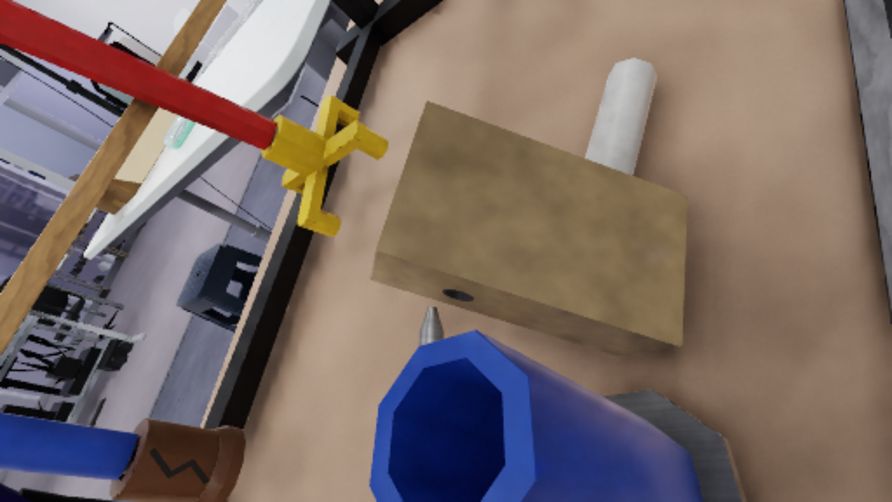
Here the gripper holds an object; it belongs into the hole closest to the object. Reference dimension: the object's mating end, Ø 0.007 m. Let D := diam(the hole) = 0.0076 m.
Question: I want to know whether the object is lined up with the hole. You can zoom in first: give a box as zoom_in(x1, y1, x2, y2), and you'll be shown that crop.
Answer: zoom_in(300, 220, 480, 400)
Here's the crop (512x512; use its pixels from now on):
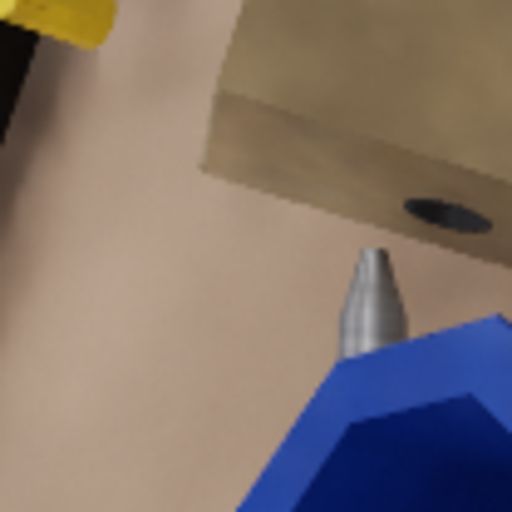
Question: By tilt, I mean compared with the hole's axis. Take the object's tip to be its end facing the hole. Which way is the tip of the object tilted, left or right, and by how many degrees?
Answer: Left, 14 degrees
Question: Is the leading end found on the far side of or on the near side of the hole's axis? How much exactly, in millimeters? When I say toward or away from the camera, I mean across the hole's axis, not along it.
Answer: 8 mm to the far side
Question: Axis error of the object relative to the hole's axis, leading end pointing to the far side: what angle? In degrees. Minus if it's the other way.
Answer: -3
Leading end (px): [374, 250]
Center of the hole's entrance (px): [447, 216]
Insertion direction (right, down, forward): [0.24, -0.90, 0.37]
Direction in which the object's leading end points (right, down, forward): [0.01, -0.95, 0.32]
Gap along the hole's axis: 3 mm
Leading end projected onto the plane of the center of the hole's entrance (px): [381, 222]
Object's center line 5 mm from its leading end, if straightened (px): [361, 297]
